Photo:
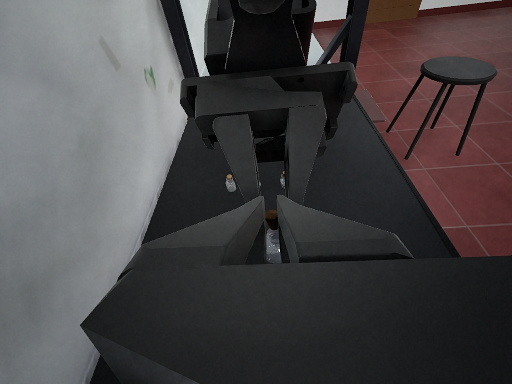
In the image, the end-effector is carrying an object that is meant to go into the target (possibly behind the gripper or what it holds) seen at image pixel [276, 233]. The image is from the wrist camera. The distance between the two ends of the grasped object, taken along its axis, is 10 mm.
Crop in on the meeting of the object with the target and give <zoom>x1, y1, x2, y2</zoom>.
<zoom>240, 170, 340, 270</zoom>
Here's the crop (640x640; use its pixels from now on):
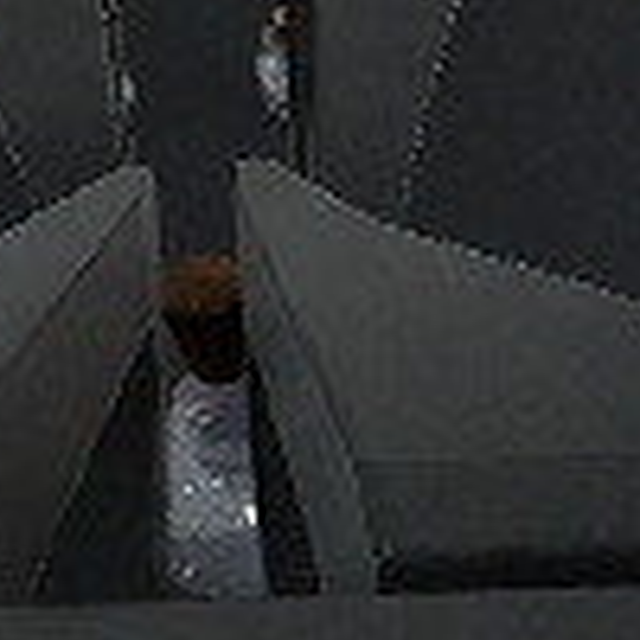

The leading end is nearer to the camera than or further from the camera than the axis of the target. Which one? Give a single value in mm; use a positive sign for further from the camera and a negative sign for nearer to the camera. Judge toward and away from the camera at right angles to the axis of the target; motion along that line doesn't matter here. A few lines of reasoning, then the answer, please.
Leading end at [225, 367], target at [233, 405]
Gap along the axis ≈ 1.1 mm
Pushed straight in, it lands at [225, 374]
Its miss has a component of 30.7 px further from the camera
Scale that way ≈ 10.26 px/mm
Offset = 30.7 / 10.26 = 3.0 mm
Answer: 3.0

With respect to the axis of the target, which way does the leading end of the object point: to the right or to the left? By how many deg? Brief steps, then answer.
Leading end at [225, 367]
10 mm back along its center line: [196, 282]
If it were straight, that would be at [220, 295]
The difference has a component of 23.8 px to the left
At about 12.75 px/mm, that's 23.8 / 12.75 = 1.9 mm
Its top leans asin(1.9 / 10) = 11° that way, so its leading end points to the right
Answer: right, 11 degrees
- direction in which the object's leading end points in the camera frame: [0.28, 0.76, 0.58]
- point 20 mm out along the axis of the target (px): [225, 254]
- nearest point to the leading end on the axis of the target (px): [233, 397]
